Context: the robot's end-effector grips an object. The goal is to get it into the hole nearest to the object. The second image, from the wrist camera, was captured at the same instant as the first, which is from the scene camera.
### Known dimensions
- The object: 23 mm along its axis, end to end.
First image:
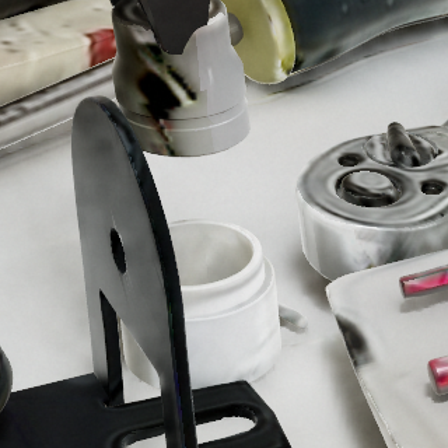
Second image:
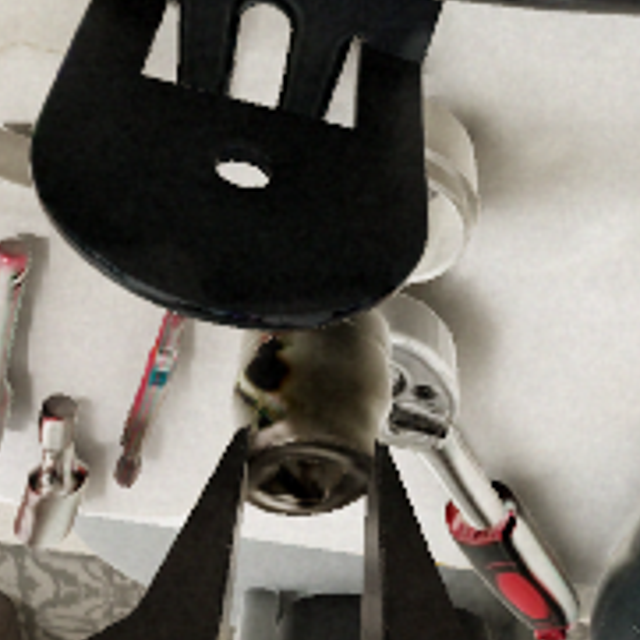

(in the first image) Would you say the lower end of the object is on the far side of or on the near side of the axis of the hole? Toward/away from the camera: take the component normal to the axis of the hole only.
Near side
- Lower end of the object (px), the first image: (186, 132)
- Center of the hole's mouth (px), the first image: (192, 253)
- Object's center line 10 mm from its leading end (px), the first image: (181, 77)
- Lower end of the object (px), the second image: (315, 341)
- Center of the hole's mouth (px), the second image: (395, 231)
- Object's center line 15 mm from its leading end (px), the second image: (308, 433)
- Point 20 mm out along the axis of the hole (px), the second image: (393, 324)
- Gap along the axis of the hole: 29 mm
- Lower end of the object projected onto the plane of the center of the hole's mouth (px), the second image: (328, 198)
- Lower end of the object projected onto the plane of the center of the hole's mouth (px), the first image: (196, 289)
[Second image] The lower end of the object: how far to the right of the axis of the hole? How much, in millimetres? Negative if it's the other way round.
-11
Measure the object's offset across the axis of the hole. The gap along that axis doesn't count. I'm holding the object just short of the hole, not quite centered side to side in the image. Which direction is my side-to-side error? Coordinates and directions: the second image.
Leftward.
